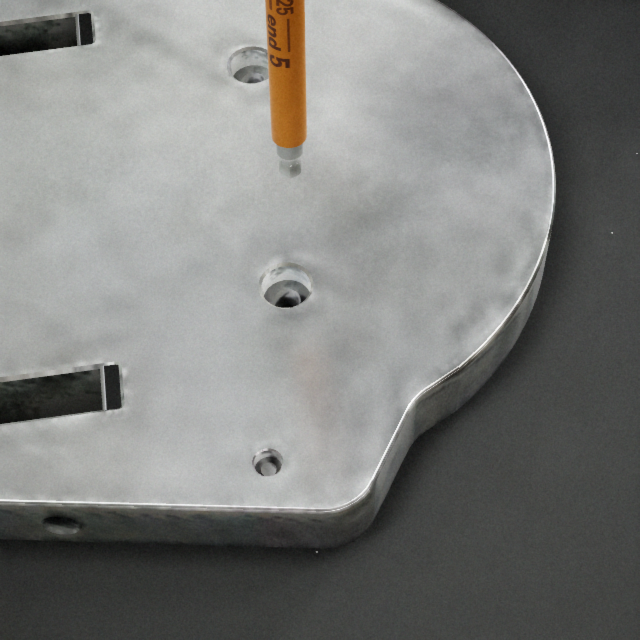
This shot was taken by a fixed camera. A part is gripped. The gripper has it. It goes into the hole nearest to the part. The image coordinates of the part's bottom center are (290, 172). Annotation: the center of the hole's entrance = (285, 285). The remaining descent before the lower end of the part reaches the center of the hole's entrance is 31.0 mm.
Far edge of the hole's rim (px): (284, 264)
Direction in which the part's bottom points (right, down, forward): [0.00, 0.60, 0.80]
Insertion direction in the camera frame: [0.03, 0.53, 0.85]
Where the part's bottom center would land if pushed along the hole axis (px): (296, 251)
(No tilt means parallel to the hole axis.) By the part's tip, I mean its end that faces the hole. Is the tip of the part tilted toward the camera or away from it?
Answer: toward
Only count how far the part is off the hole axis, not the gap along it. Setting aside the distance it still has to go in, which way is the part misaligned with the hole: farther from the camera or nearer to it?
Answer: Farther
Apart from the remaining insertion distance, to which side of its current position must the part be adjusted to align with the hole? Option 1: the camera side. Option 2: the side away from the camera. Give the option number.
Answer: 1
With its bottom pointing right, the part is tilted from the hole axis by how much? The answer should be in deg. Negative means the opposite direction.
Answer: -2
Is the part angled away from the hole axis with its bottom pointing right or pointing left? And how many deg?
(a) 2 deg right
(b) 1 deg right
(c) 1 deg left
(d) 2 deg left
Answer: d
